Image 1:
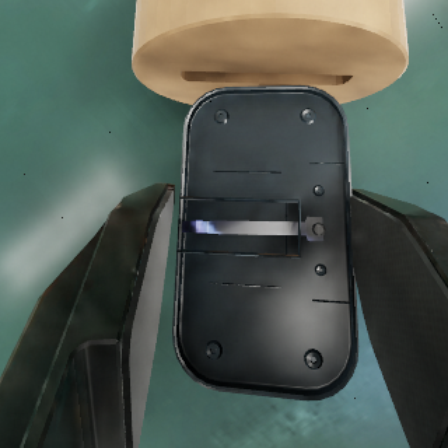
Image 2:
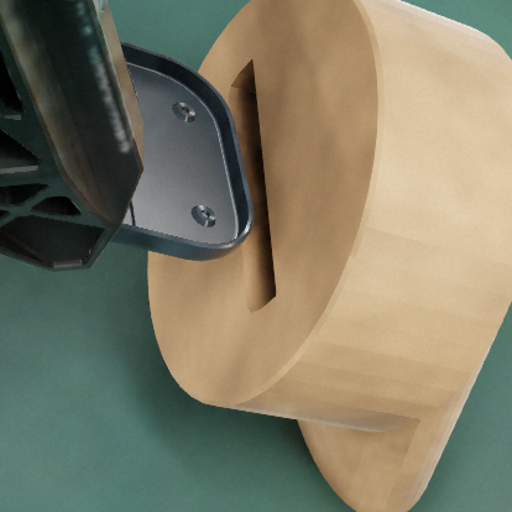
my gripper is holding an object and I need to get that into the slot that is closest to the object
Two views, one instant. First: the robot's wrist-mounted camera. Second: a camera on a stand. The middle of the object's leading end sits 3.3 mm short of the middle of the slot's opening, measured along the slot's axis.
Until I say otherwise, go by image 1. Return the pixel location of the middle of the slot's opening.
x=264, y=78

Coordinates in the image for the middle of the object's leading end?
x=263, y=88

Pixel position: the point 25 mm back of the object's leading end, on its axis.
x=263, y=186

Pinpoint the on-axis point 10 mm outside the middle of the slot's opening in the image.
x=265, y=115

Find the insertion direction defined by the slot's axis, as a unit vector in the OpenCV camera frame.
[0.03, -0.97, 0.26]

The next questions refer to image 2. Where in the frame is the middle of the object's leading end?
x=237, y=171

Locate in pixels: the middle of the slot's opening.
x=250, y=184

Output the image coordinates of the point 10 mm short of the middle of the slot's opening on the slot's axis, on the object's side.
x=194, y=168

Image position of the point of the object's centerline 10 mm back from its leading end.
x=179, y=155

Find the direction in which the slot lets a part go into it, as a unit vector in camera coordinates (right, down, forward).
[0.80, 0.22, 0.57]

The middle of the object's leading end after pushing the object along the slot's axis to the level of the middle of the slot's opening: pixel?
x=255, y=176

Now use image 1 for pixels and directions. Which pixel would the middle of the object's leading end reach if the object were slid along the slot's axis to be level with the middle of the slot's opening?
x=263, y=76

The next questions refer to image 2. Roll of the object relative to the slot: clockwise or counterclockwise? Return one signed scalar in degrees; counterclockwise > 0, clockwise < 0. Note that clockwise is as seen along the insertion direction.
10

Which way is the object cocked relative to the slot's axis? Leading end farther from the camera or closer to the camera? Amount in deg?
0°

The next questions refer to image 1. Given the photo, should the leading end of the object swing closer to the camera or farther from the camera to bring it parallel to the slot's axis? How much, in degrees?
0°

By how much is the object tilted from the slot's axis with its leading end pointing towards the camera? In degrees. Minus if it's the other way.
0
